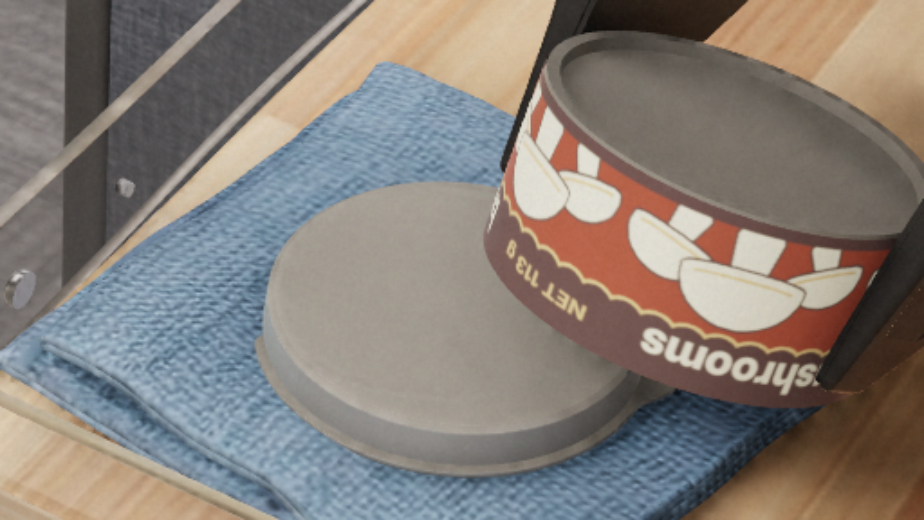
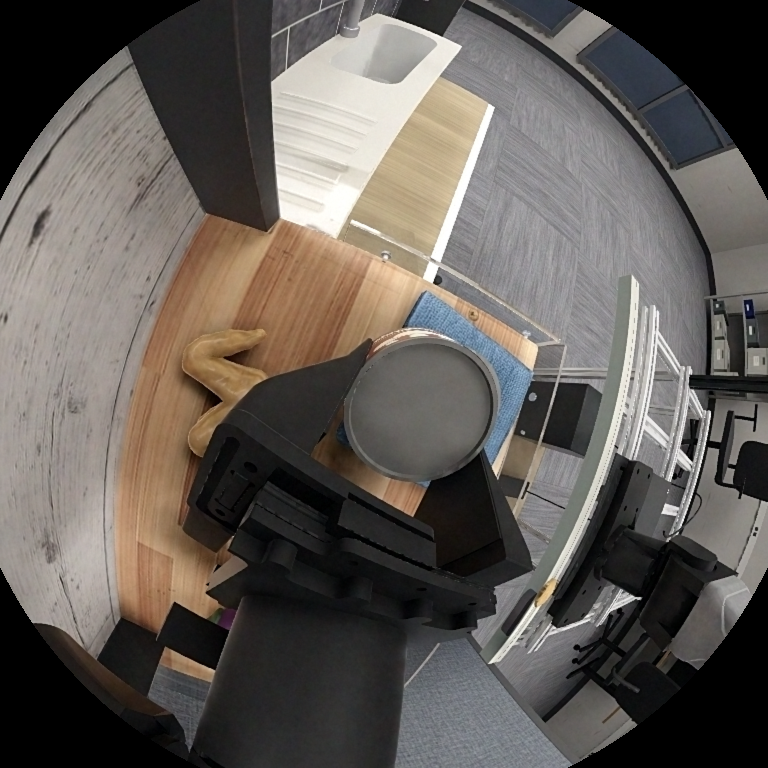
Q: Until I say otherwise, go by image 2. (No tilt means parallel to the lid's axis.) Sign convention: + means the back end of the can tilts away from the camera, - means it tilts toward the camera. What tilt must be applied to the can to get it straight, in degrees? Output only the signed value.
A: +9
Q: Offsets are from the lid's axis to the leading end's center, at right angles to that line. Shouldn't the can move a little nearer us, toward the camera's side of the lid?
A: No
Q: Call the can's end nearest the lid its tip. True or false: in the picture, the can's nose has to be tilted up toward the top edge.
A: False
